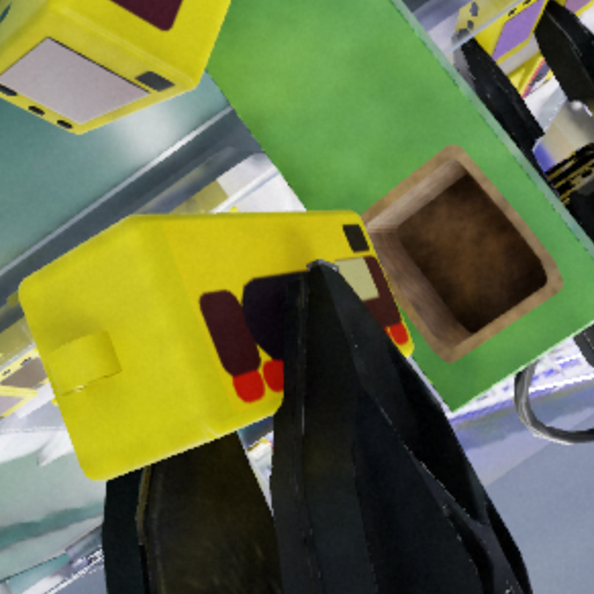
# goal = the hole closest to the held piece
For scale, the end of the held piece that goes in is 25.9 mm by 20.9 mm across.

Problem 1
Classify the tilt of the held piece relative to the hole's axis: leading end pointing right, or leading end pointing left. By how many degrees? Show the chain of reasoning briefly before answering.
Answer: Leading end at (338,301)
50 mm back along its center line: (161,342)
If it were straight, that would be at (206,333)
The difference has a component of 47.1 px left
At about 7.45 px/mm, that's 47.1 / 7.45 = 6.3 mm
Its back end leans asin(6.3 / 50) = 7° that way, so its leading end points right
Answer: 7° right

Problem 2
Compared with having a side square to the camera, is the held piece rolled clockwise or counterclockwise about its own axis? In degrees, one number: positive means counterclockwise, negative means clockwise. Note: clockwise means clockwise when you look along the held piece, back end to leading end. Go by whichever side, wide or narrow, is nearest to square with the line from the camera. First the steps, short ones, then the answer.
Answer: Across its leading end, its midline runs from (310,232) to (367,371)
Square to the camera, that would run from (322,228) to (355,374)
So it's rolled about 10° counterclockwise
Answer: +10

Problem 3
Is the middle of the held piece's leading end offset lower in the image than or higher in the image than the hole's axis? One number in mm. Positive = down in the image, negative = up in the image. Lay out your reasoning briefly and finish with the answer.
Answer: Leading end at (338,301), hole at (451,254)
Gap along the axis ≈ 21.3 mm
Pushed straight in, it lands at (373,292)
Its miss has a component of 40.6 px down in the image
Scale that way ≈ 5.33 px/mm
Offset = 40.6 / 5.33 = 7.6 mm
Answer: +7.6

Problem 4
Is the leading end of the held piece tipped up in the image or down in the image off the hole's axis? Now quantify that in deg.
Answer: 2° up

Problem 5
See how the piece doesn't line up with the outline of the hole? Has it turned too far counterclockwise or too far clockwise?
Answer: clockwise

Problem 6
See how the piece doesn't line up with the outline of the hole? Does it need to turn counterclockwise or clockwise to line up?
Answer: counterclockwise

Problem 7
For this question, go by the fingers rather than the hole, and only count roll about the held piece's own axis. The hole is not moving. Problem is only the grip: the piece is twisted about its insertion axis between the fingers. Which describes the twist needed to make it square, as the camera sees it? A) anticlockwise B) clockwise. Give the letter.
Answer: B

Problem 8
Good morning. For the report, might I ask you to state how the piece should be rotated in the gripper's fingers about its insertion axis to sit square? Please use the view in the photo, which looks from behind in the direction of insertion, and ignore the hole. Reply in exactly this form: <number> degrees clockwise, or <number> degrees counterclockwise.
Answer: 3 degrees clockwise
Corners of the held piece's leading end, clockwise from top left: (265,256), (360,207), (419,350), (318,390)
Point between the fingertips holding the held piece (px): (242,298)
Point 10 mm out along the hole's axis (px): (440,255)
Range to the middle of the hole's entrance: 16.4 cm
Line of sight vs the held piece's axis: 26°
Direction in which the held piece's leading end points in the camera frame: [0.53, -0.10, 0.84]
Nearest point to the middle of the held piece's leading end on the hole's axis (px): (426,257)
